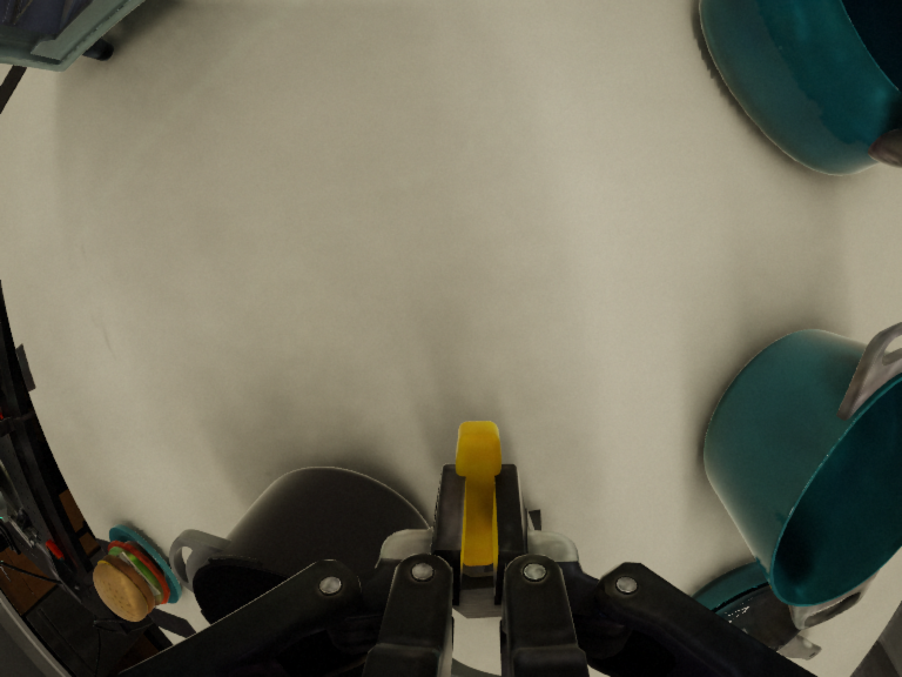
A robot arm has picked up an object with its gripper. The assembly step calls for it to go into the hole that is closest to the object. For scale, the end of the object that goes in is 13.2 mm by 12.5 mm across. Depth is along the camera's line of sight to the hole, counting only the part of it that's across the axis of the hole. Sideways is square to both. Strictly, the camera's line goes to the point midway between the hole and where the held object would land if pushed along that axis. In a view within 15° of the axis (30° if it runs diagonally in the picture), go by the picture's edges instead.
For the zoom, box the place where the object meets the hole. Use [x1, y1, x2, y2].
[380, 440, 540, 600]
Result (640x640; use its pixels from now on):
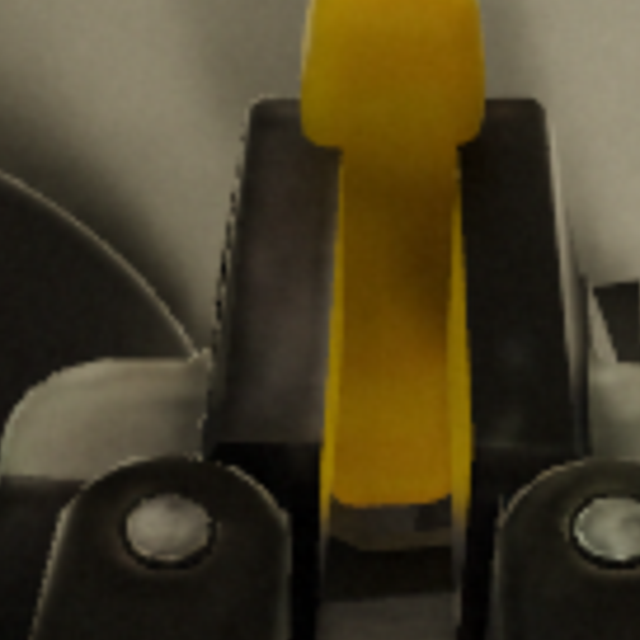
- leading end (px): (388, 471)
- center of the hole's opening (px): (419, 454)
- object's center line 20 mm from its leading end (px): (390, 311)
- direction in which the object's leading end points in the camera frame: [0.03, 0.95, 0.32]
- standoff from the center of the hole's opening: 1.6 mm
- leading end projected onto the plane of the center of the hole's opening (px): (392, 477)
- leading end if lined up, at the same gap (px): (415, 448)
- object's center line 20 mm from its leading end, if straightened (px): (323, 385)

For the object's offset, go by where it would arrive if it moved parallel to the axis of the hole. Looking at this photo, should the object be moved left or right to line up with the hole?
It should be moved right.

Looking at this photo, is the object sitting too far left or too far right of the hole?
It's sitting too far left.

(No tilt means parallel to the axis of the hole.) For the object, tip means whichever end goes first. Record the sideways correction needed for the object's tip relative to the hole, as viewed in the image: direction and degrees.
Right, 22°

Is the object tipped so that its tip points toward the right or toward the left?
Its tip points toward the left.

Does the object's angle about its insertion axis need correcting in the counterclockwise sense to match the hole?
No.

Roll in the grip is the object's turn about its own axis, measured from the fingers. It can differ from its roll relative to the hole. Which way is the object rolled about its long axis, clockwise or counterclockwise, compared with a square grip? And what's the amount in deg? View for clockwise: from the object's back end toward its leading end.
2° counterclockwise

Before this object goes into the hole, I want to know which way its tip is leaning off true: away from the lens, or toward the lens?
Toward the lens

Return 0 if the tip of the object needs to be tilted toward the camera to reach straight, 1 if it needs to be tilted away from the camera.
1

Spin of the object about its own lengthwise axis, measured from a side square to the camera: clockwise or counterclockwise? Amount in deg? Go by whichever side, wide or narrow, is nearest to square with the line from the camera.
2° counterclockwise
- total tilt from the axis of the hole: 24°
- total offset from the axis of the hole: 3.1 mm
